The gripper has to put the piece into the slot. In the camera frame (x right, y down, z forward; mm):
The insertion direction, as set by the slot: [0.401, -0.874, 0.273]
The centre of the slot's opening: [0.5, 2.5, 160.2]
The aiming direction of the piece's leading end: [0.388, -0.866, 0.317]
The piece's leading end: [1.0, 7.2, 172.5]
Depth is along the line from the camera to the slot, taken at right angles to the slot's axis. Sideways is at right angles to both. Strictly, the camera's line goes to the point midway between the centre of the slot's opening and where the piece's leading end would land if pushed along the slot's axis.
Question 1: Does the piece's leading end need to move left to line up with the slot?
yes

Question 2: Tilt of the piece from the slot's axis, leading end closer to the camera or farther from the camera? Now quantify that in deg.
3 degrees farther

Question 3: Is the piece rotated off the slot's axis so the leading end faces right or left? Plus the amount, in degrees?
1 degree left

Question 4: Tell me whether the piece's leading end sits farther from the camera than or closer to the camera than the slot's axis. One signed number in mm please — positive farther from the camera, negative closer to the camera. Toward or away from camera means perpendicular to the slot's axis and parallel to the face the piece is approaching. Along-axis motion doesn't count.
13
